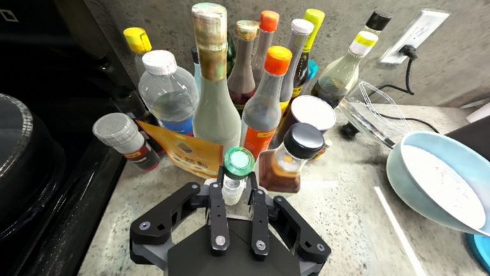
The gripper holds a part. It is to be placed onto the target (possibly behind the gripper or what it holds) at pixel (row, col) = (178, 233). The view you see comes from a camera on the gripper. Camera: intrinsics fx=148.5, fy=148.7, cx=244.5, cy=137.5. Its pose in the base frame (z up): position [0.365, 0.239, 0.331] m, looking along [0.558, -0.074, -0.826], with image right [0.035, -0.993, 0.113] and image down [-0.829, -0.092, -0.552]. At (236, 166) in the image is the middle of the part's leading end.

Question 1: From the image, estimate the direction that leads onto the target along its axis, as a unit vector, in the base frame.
[0.00, 0.00, -1.00]

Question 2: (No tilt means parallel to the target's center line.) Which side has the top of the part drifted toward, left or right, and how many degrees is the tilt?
Right, 8°

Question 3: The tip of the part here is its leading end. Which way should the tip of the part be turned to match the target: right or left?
Right

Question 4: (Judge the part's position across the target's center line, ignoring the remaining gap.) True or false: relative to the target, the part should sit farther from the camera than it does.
False

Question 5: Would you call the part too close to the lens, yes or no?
No

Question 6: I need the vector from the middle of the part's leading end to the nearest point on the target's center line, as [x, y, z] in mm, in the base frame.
[-6.4, 2.5, 0.0]

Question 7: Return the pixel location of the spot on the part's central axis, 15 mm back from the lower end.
(238, 161)

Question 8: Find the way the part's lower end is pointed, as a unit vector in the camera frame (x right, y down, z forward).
[-0.25, 0.57, 0.78]

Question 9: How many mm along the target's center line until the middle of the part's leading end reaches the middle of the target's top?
Unclear at this size: about 11 to 35 mm. A closer look would help.

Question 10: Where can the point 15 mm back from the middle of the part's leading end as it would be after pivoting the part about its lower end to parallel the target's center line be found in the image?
(237, 161)

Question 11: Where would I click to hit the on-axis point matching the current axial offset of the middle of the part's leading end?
(234, 170)
